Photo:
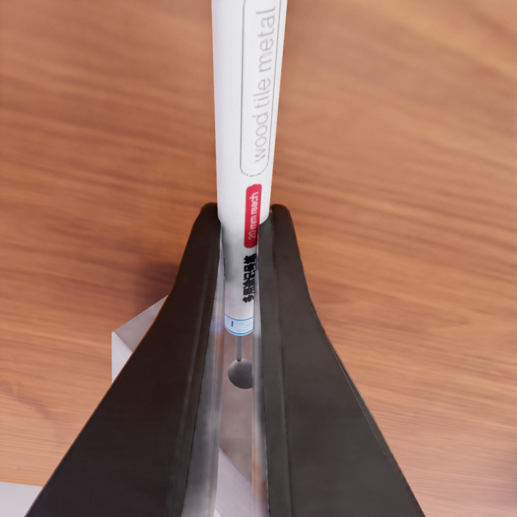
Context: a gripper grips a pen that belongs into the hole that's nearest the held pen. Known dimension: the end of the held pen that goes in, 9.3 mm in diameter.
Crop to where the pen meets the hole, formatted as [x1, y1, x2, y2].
[160, 290, 310, 440]
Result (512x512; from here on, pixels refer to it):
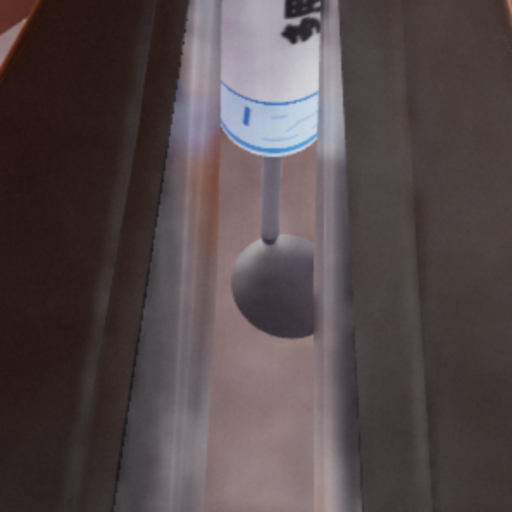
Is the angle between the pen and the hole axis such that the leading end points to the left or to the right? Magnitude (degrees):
Right, 9°
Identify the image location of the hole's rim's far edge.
[305, 239]
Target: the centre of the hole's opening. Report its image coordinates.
[287, 285]
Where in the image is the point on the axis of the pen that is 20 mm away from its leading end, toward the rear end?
[273, 129]
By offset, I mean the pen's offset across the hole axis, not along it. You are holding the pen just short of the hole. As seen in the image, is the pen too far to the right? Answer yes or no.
No
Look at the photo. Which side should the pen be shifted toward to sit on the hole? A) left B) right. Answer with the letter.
B
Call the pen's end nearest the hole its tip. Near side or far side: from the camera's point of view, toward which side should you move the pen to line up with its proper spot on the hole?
Far side
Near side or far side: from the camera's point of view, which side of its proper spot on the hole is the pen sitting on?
Near side
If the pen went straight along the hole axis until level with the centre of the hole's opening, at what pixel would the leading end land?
[244, 308]
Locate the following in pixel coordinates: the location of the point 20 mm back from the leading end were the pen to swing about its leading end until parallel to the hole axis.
[312, 129]
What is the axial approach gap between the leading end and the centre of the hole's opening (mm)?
14.1 mm
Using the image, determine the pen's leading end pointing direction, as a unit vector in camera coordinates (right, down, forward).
[-0.04, 0.61, 0.79]
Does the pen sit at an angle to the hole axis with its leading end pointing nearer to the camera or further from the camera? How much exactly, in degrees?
Further, 4°
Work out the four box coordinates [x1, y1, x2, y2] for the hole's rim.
[231, 234, 342, 338]
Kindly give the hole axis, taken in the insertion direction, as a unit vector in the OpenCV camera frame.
[-0.20, 0.61, 0.77]
